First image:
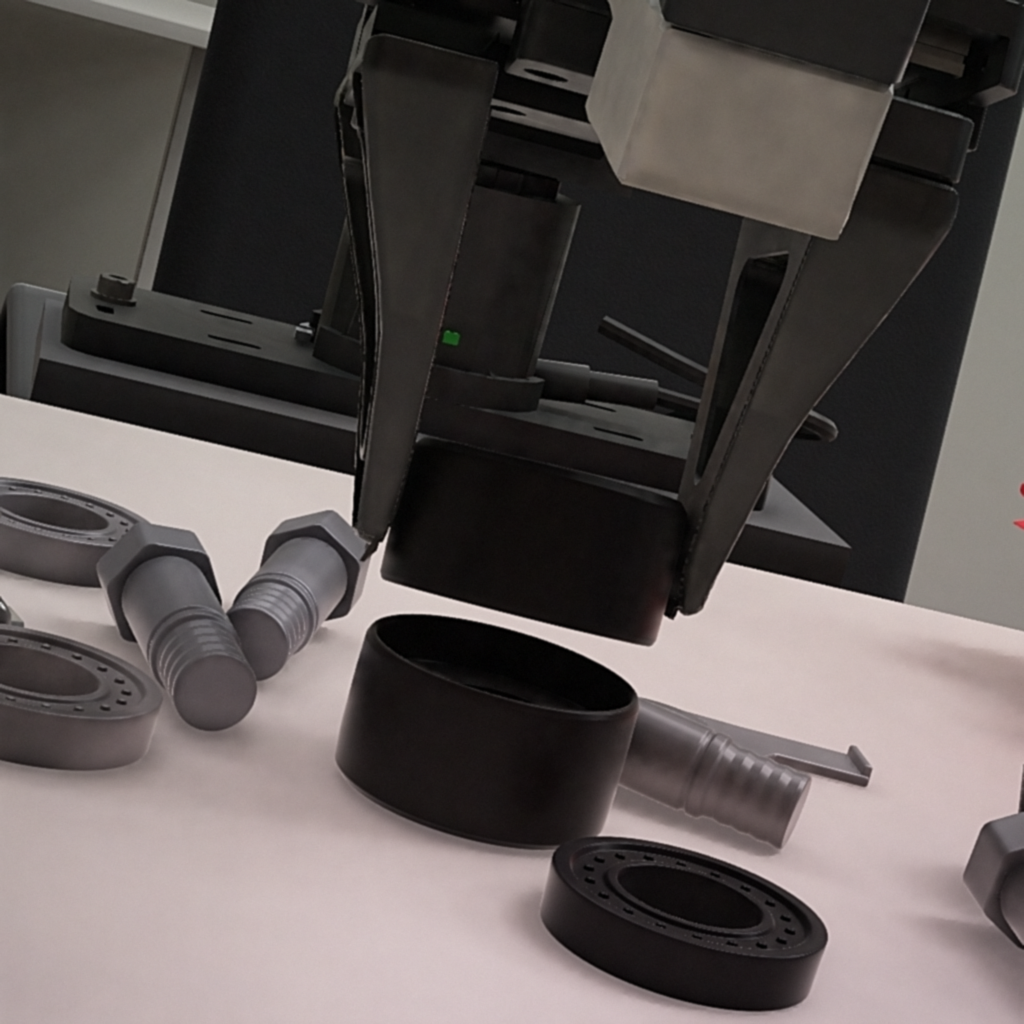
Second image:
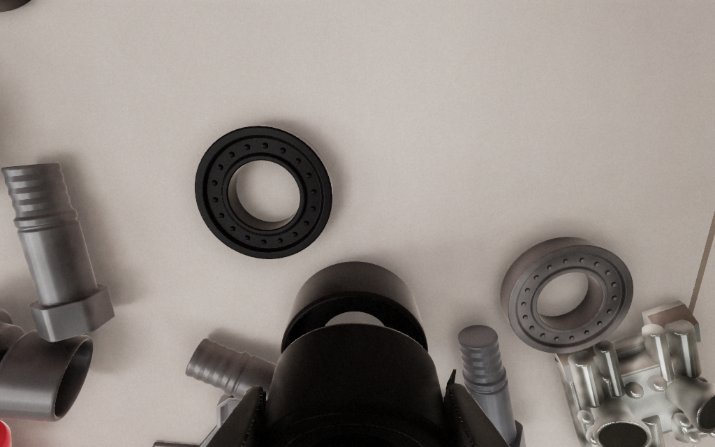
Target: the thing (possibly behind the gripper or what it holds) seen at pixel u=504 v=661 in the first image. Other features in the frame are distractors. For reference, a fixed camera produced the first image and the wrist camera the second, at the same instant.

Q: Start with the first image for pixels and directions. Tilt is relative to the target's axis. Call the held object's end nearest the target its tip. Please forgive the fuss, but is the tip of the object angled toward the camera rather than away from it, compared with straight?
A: Yes

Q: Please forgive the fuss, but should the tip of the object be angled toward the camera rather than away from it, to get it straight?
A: No

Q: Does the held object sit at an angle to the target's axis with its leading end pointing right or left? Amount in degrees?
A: 1.5 degrees right

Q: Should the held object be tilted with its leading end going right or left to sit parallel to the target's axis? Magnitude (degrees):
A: 1.5 degrees left

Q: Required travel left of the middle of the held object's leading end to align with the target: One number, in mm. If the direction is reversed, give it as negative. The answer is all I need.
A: -0.3
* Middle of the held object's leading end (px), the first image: (516, 613)
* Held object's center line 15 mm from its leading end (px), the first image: (539, 520)
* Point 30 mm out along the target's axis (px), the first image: (554, 481)
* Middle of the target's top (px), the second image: (354, 359)
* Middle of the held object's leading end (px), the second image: (355, 378)
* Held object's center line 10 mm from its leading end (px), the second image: (355, 412)
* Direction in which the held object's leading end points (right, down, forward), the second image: [0.01, -0.52, 0.86]
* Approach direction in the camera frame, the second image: [0.00, -0.32, 0.95]
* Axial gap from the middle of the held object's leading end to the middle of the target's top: 8.0 mm
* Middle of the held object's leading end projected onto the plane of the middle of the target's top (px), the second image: (355, 358)
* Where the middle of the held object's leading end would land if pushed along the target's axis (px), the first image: (502, 660)

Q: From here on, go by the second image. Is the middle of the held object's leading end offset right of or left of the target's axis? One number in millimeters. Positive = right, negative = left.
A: 0.3

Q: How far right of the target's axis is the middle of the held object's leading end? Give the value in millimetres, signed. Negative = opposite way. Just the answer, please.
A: 0.3
